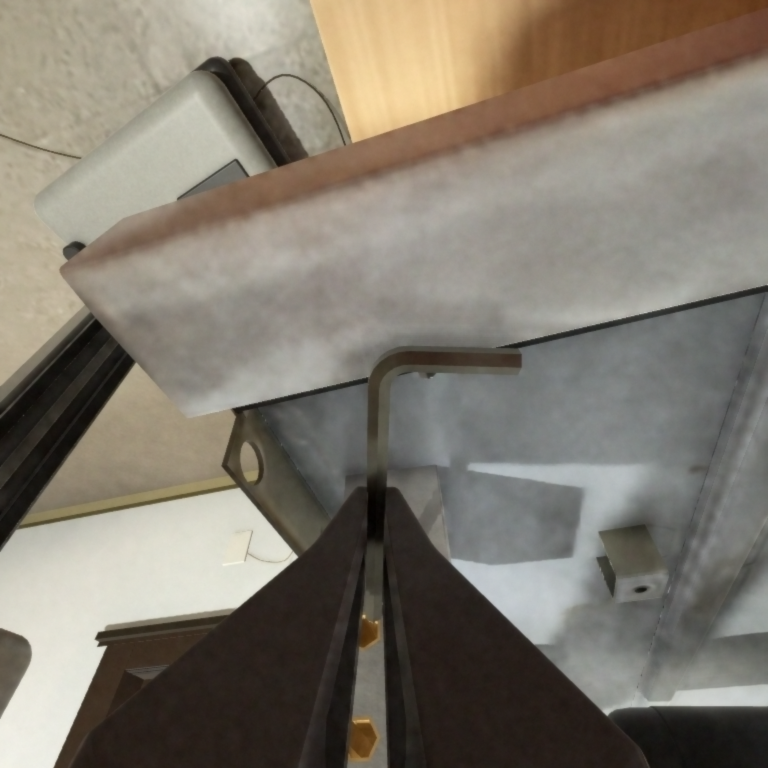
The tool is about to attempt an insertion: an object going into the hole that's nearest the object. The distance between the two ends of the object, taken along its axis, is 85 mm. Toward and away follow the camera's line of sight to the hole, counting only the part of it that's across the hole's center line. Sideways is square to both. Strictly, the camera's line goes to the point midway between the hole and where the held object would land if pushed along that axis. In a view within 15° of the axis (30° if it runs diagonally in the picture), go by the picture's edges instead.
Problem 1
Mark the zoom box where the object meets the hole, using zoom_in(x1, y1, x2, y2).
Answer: zoom_in(310, 510, 450, 650)
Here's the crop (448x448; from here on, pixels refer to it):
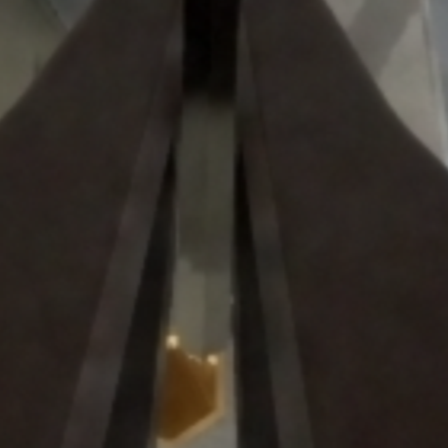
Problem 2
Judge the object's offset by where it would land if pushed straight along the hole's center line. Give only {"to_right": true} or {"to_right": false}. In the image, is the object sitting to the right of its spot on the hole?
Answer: {"to_right": true}
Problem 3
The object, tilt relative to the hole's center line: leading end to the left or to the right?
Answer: left
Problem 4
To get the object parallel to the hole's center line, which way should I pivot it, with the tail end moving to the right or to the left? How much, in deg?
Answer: left, 16 degrees
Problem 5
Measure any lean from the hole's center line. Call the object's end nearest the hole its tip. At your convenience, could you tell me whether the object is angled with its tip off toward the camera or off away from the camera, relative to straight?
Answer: Toward
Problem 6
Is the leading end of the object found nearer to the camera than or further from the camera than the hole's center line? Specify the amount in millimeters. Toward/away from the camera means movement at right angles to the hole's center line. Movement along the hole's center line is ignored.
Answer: further, 2.2 mm
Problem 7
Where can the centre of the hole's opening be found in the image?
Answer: (170, 387)
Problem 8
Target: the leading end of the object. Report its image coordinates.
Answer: (203, 333)
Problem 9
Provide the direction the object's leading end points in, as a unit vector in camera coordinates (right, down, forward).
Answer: [-0.04, 0.88, 0.47]
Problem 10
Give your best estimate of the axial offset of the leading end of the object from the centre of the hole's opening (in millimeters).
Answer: 0.7 mm
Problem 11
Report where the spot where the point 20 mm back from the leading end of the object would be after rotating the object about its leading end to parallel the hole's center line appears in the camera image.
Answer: (156, 229)
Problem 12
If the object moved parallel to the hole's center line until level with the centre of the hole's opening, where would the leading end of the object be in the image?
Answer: (204, 336)
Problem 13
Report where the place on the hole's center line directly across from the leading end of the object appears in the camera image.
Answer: (168, 383)
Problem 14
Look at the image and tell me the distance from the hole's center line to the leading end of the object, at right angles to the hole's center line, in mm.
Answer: 5.1 mm
